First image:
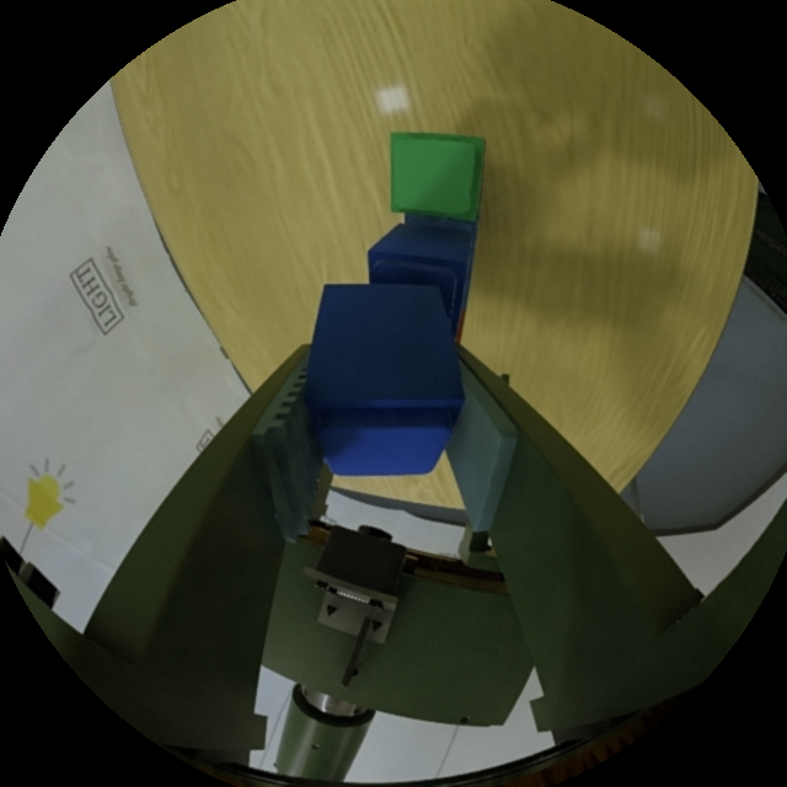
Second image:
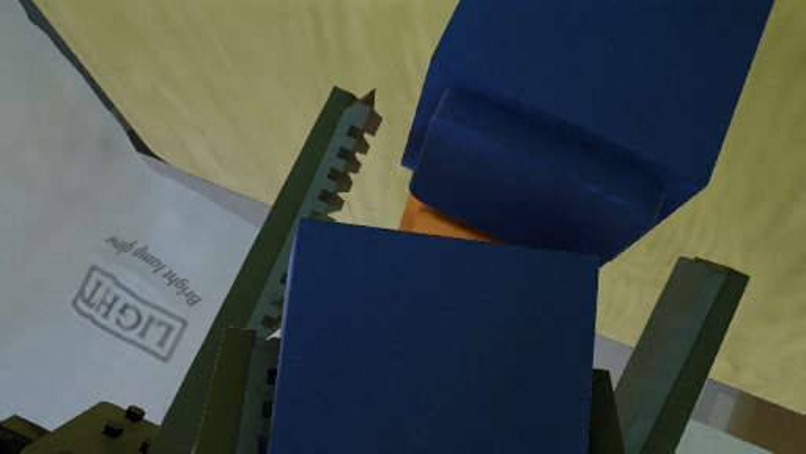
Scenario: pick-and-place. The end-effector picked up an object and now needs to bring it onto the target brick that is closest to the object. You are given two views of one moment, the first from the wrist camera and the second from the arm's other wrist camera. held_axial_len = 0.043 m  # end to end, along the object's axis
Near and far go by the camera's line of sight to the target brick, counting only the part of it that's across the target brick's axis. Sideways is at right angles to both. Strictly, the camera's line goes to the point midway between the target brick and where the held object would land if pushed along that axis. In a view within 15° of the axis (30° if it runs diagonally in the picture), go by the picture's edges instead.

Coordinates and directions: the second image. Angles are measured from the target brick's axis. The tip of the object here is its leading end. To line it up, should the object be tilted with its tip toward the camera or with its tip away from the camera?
Tilt it 8.2° with its tip away from the camera.
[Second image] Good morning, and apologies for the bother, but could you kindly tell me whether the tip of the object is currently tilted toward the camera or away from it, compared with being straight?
Toward
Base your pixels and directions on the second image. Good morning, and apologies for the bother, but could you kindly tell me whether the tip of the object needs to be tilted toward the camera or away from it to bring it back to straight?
Away
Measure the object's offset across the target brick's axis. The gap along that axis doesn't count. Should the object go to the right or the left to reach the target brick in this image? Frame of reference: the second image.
The right
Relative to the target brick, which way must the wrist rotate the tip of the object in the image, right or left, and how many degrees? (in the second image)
Right, 18.5 degrees
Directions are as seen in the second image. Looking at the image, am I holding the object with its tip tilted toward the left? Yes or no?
Yes
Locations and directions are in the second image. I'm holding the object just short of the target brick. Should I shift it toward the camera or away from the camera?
I should shift it toward the camera.
